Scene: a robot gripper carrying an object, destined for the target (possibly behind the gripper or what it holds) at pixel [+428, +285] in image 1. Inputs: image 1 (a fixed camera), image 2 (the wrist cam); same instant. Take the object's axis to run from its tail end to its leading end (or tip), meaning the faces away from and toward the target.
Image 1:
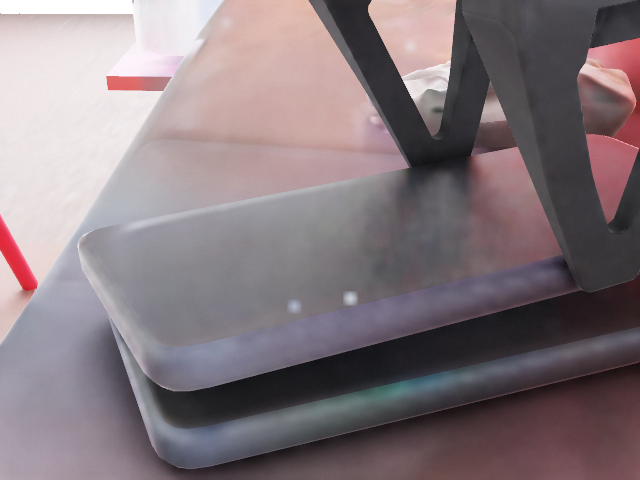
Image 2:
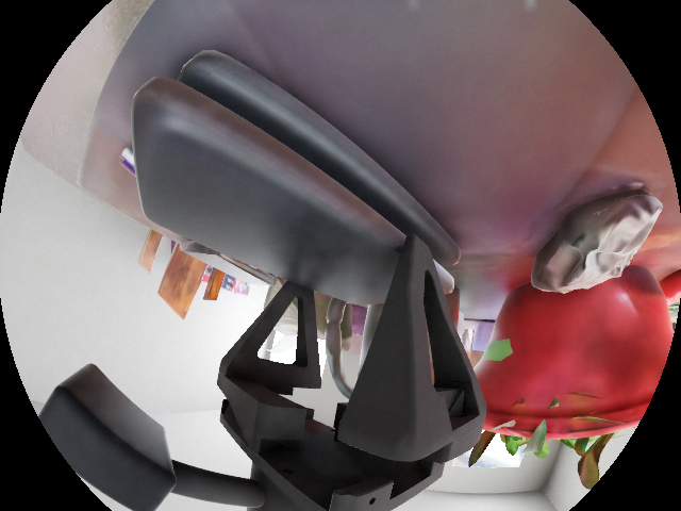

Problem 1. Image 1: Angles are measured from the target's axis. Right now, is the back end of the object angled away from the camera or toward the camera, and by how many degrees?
Away from the camera, 5.5 degrees
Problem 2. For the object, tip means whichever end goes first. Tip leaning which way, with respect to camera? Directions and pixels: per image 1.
Toward the camera.
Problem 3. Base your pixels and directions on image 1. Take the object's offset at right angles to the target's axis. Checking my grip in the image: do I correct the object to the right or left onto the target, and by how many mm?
Right, 3.2 mm
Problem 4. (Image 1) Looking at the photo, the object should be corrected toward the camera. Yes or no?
No
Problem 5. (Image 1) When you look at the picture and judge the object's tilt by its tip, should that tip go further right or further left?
The tip should go further left.
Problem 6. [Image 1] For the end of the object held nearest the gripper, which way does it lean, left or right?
left
